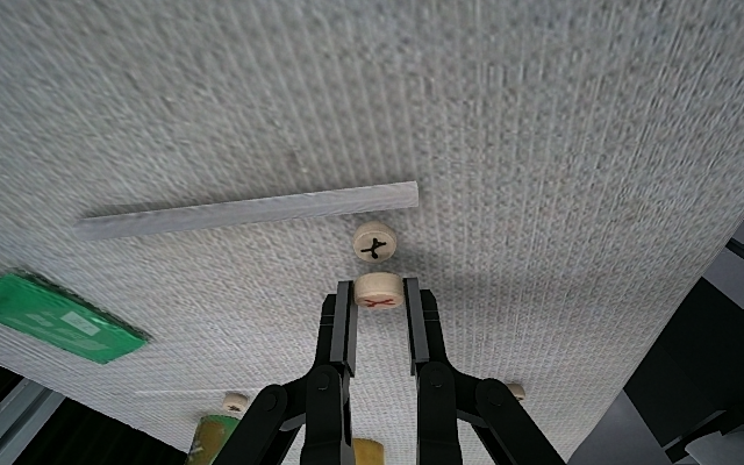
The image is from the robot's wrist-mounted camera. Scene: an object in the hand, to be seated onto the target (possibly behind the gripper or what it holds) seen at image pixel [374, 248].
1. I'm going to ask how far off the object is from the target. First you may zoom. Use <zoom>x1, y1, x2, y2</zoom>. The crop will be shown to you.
<zoom>300, 210, 430, 340</zoom>
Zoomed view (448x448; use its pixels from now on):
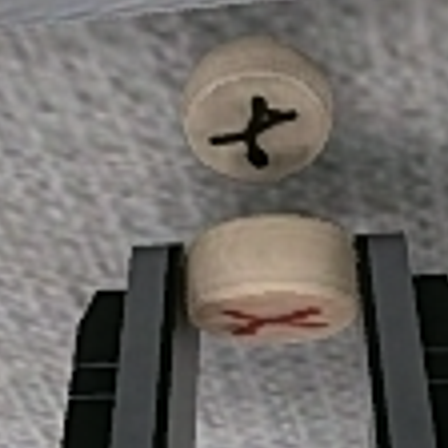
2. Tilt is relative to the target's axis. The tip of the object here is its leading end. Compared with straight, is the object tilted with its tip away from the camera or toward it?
It's tilted with its tip toward the camera.
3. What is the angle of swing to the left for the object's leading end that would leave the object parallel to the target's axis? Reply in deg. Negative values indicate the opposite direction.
-1.2
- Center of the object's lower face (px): (271,244)
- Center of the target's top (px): (256,132)
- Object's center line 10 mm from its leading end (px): (273,312)
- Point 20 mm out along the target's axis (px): (256,223)
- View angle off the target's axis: 41.5°
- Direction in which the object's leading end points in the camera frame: [-0.02, -0.85, 0.53]
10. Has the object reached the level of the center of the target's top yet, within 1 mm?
No
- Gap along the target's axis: 23.9 mm
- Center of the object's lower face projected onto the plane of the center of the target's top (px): (269,133)
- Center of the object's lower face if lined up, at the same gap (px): (256,243)
